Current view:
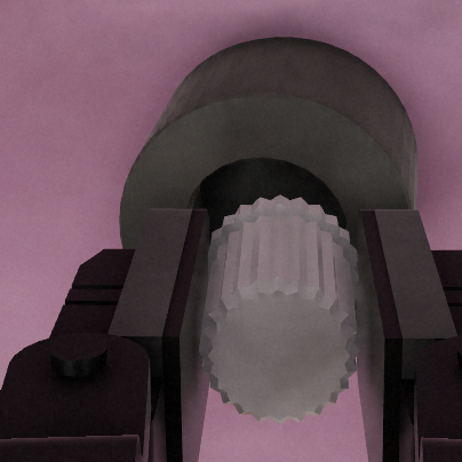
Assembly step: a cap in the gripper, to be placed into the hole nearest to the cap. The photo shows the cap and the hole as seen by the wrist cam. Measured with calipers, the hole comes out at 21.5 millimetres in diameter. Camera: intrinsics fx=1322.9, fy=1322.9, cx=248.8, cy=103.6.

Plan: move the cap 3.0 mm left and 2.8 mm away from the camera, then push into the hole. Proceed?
No. Tilt the cap's rear end 5 degrees left and 5 degrees away from the camera, pivoting on its leading end. Then make that move, and slide it straight in.
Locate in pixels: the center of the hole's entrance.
(264, 235)
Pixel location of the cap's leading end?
(280, 268)
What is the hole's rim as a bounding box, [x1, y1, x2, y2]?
[181, 157, 348, 310]
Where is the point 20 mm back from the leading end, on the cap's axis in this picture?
(279, 341)
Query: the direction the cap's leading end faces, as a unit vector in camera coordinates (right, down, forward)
[0.03, -0.26, 0.96]
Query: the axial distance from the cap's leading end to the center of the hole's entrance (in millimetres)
13.3 mm
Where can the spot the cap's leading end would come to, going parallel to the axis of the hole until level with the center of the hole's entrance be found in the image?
(292, 222)
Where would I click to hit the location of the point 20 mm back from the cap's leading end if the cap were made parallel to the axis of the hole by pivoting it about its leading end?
(259, 353)
